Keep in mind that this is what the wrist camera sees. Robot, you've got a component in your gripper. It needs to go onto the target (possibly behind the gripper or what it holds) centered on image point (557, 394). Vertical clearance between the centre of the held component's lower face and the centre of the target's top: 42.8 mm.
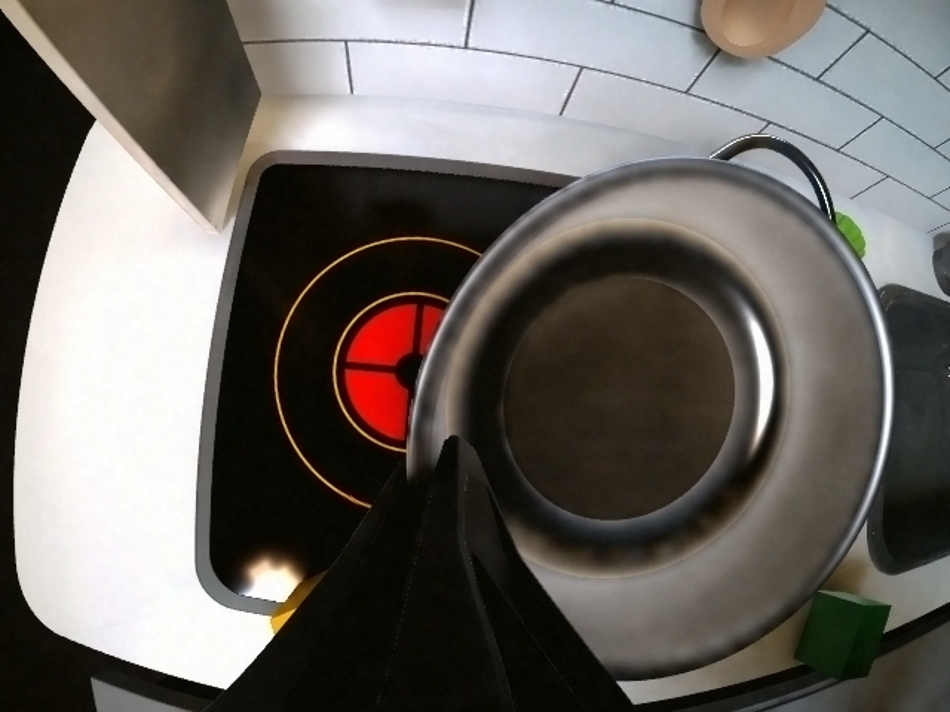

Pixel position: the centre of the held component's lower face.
x=627, y=404
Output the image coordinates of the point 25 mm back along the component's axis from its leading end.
x=658, y=424
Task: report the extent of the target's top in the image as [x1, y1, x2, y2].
[209, 162, 794, 589]
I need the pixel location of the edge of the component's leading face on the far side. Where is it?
x=755, y=375
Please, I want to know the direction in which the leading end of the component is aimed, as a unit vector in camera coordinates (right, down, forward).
[-0.02, -0.11, 0.99]
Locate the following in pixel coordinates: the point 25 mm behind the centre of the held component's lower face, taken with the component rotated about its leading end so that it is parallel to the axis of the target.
x=666, y=398
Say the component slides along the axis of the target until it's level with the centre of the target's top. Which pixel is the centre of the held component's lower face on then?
x=582, y=412
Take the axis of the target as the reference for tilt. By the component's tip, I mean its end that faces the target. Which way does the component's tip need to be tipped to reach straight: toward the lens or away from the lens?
Toward the lens, by 8.2°.
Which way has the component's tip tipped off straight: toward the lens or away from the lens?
Away from the lens, by 8.2°.
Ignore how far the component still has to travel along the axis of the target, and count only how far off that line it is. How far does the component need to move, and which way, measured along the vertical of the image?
9.0 mm toward the top
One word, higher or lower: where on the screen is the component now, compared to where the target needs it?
lower
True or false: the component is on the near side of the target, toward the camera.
False
